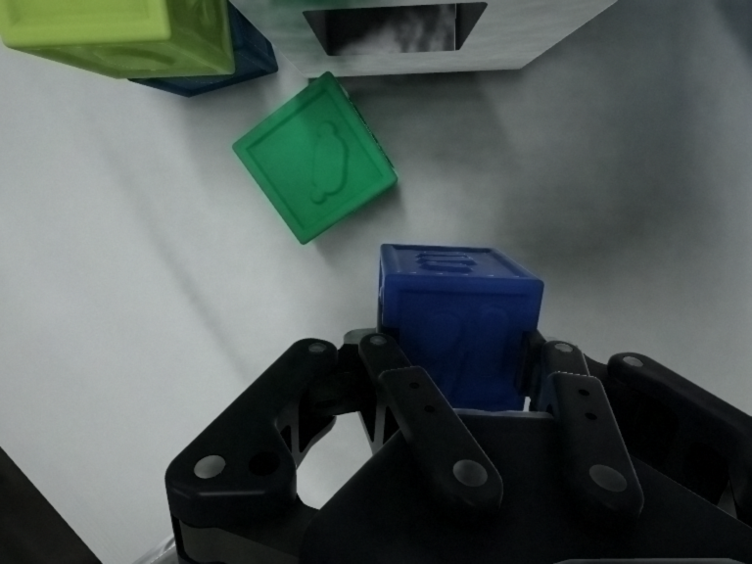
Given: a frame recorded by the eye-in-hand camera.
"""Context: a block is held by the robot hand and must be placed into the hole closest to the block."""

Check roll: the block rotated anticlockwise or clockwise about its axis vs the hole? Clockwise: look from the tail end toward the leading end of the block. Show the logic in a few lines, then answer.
Across its leading end, its midline runs from (382, 256) to (518, 261)
Matched to the hole, that would run from (382, 255) to (520, 262)
So it's rolled about 3° clockwise
Answer: Clockwise

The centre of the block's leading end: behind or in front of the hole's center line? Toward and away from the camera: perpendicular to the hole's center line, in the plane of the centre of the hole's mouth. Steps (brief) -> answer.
Leading end at (450, 258), hole at (393, 34)
Gap along the axis ≈ 80.7 mm
Pushed straight in, it lands at (455, 23)
Its miss has a component of 5.7 px toward the viewer
Scale that way ≈ 0.88 px/mm
Offset = 5.7 / 0.88 = 6.5 mm
Answer: In front

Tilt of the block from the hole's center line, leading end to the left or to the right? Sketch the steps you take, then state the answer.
Leading end at (450, 258)
50 mm back along its center line: (439, 372)
If it were straight, that would be at (448, 373)
The difference has a component of 9.5 px to the left
At about 2.38 px/mm, that's 9.5 / 2.38 = 4.0 mm
Its tail end leans asin(4.0 / 50) = 5° that way, so its leading end points to the right
Answer: Right

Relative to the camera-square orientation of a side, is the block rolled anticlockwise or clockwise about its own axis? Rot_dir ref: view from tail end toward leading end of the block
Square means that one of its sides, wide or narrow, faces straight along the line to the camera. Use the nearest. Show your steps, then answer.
Across its leading end, its midline runs from (382, 256) to (518, 261)
Square to the camera, that would run from (383, 252) to (522, 265)
So it's rolled about 13° clockwise
Answer: Clockwise

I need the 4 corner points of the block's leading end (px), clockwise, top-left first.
(380, 242), (498, 247), (547, 281), (385, 274)

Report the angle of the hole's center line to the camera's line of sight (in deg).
75

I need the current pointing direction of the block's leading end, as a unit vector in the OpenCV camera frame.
[0.05, -0.96, -0.29]

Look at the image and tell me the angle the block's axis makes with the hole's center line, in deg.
5
